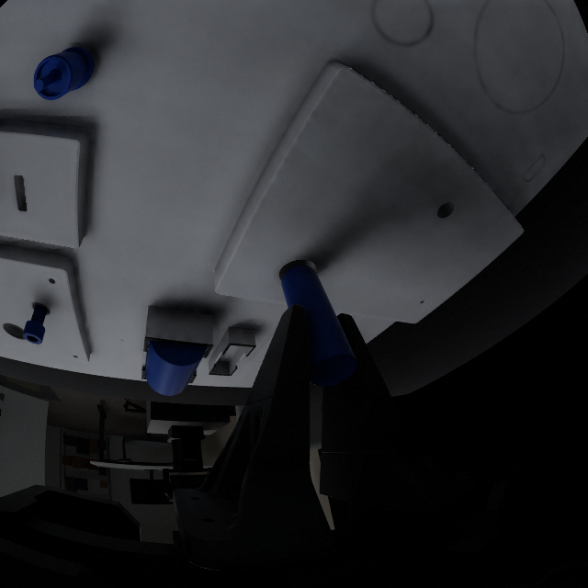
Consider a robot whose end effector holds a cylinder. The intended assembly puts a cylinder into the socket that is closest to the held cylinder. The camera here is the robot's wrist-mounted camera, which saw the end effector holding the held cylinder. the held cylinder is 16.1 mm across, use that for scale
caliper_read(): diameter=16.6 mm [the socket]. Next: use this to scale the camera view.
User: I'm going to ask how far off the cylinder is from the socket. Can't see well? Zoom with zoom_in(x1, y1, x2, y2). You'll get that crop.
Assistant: zoom_in(150, 200, 360, 410)
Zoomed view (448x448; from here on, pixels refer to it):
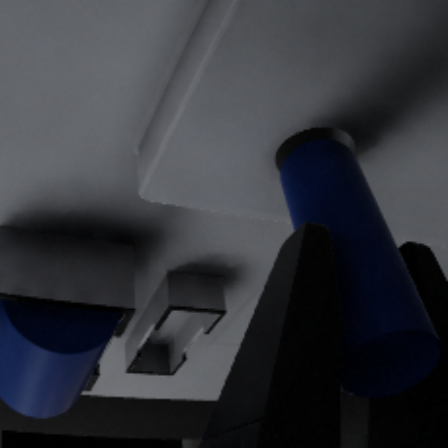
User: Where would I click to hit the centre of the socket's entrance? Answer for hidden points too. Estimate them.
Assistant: (315, 155)
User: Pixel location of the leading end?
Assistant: (318, 171)
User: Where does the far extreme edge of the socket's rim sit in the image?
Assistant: (321, 178)
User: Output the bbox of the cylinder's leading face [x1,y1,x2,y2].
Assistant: [279, 137, 356, 202]
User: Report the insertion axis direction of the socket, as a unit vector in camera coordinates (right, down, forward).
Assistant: [-0.18, -0.80, 0.57]
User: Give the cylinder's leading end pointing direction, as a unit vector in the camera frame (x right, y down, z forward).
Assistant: [-0.20, -0.61, 0.77]
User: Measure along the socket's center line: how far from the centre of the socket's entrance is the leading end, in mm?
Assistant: 4.8 mm
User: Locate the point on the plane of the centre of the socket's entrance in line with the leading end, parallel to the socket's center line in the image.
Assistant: (314, 153)
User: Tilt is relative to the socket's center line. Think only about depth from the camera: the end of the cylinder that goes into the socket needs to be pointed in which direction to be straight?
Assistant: Toward the camera
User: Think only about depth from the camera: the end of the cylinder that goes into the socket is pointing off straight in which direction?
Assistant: Away from the camera
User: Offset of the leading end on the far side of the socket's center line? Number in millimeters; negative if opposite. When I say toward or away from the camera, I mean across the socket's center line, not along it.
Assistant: -0.5
